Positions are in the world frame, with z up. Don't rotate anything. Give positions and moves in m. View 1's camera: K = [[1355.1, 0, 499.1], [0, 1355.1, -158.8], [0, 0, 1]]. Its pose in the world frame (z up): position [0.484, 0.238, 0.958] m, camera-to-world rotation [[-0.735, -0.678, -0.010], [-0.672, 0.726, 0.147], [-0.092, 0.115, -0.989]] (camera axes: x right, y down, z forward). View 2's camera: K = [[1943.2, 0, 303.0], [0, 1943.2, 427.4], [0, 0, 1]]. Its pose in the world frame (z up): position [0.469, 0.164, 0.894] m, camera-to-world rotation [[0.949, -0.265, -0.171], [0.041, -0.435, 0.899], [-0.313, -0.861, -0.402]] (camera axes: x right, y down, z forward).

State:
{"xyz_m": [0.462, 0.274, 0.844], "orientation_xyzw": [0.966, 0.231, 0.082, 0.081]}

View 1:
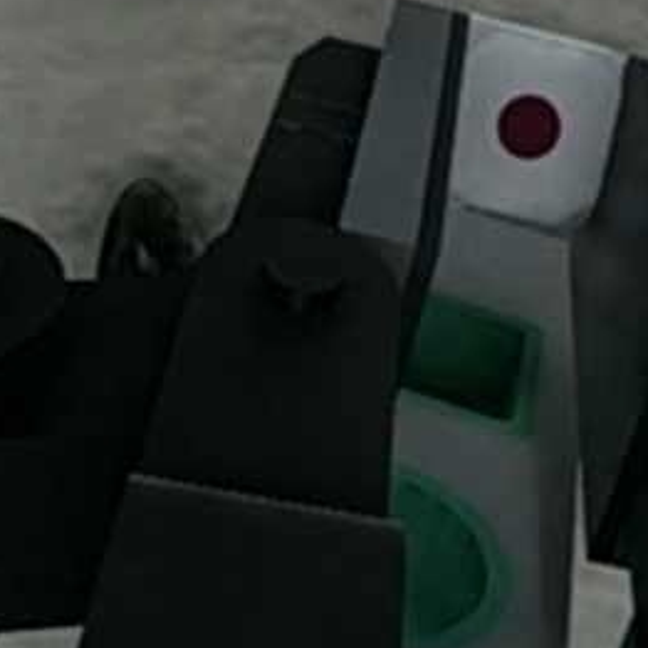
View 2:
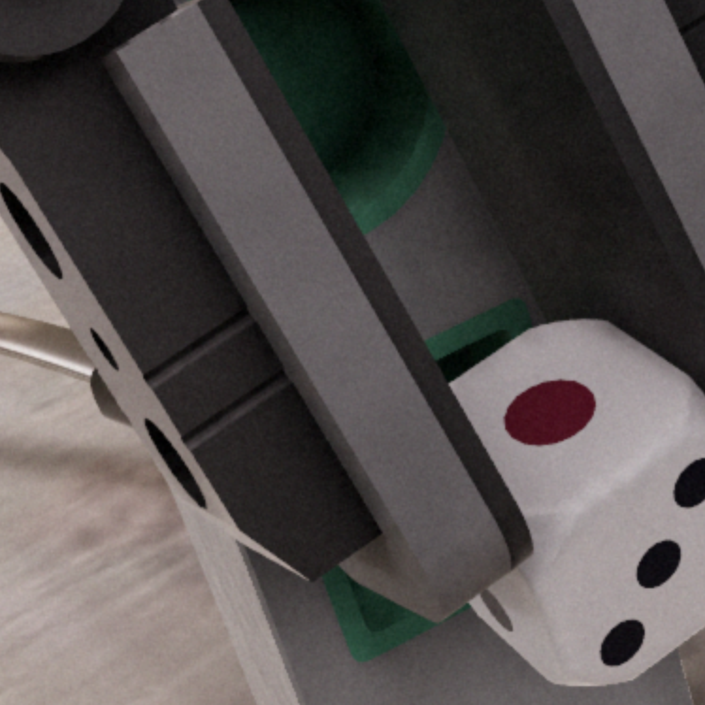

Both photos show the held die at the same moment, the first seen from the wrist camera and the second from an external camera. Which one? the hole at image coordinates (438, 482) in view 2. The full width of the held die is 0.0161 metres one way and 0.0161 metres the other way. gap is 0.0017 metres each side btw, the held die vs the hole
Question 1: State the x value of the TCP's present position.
0.462
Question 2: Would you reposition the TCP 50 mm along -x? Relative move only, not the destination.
[-0.050, 0.000, 0.000]
